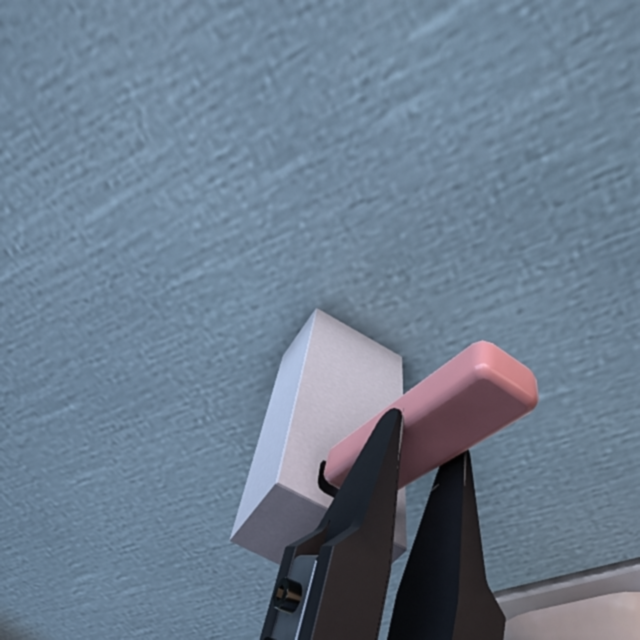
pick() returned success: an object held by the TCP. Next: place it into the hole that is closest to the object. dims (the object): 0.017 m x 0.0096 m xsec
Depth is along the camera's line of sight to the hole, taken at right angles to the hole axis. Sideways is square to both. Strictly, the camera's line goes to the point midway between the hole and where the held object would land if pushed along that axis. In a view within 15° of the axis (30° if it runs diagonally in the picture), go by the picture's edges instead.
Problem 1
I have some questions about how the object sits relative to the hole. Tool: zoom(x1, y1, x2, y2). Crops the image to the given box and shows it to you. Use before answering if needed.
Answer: zoom(270, 290, 550, 570)
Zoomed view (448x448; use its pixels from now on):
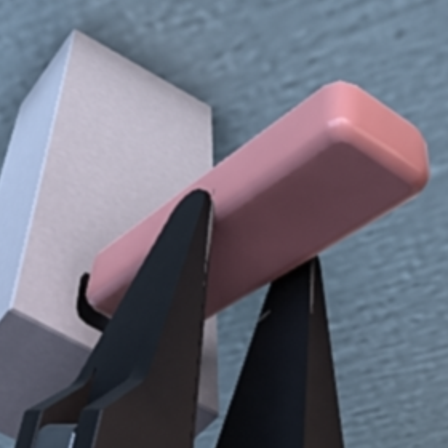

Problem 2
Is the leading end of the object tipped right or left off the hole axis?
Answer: Left

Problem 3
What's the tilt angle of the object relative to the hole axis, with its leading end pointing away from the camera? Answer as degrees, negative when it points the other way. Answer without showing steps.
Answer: 9

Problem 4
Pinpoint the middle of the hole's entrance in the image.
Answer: (127, 317)

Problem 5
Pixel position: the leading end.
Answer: (123, 303)

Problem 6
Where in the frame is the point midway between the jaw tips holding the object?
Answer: (254, 211)

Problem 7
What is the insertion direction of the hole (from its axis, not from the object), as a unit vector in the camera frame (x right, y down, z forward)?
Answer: [-0.51, 0.72, 0.48]

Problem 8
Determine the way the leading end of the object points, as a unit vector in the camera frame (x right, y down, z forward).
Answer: [-0.55, 0.55, 0.63]

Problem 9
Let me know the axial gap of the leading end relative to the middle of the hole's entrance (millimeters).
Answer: 1.6

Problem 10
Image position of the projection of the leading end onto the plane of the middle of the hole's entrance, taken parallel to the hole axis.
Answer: (118, 309)
